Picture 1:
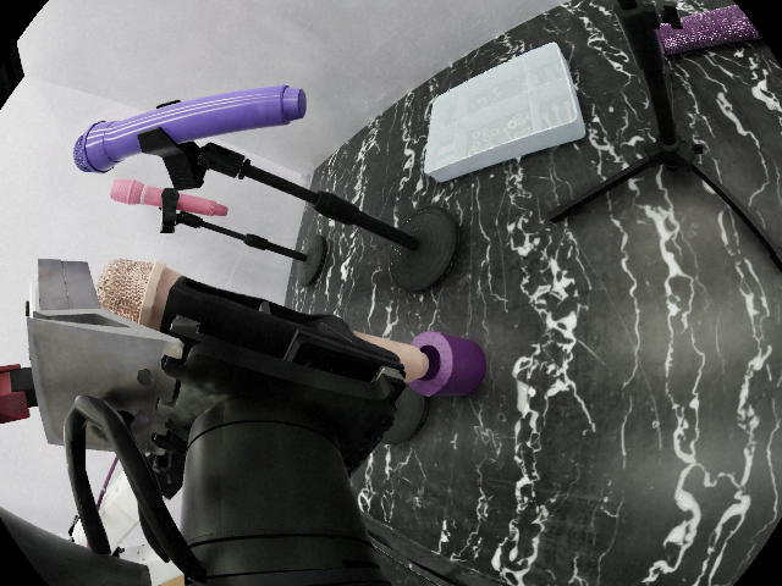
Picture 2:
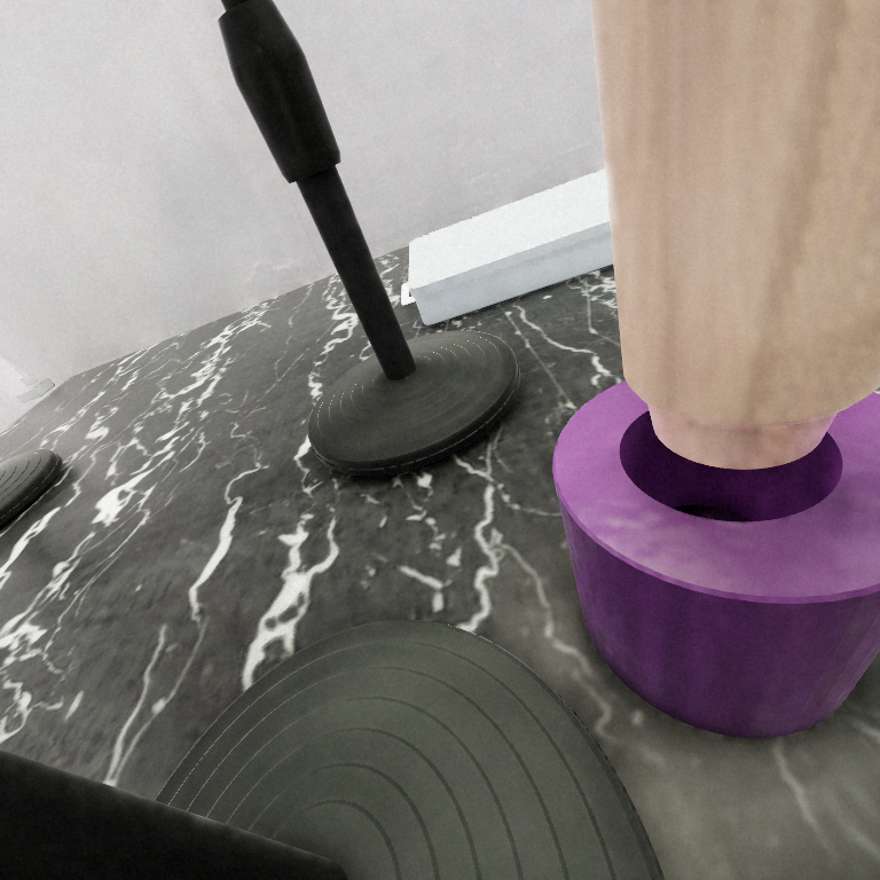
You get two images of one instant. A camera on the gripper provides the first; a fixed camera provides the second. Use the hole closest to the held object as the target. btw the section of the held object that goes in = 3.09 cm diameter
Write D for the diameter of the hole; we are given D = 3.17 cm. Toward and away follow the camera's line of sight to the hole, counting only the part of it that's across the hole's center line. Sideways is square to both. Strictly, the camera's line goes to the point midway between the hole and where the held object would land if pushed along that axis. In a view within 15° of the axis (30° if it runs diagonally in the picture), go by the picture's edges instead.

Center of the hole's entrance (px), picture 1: [426, 363]
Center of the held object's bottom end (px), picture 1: [419, 365]
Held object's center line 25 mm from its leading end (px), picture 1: [398, 361]
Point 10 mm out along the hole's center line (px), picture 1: [418, 361]
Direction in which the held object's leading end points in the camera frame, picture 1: [0.74, 0.26, 0.61]
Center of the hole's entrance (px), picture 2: [718, 448]
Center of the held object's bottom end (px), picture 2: [730, 425]
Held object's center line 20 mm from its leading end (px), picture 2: [744, 306]
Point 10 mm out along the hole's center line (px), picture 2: [723, 403]
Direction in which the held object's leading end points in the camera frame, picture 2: [0.31, 0.76, 0.58]
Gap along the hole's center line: 7 mm
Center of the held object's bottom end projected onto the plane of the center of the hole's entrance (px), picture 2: [726, 459]
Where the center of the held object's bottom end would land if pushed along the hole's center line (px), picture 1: [425, 366]

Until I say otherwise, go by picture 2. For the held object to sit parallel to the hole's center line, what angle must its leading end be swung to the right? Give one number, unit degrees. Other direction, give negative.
-1

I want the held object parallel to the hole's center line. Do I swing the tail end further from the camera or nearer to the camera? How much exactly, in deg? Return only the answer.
Nearer, 1°

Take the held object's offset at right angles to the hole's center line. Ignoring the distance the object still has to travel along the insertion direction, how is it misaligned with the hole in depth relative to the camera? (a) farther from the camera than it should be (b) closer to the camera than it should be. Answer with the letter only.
b

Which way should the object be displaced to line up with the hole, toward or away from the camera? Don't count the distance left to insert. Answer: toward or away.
away

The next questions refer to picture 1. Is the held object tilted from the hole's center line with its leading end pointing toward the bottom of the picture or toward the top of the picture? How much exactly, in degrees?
Down, 1°
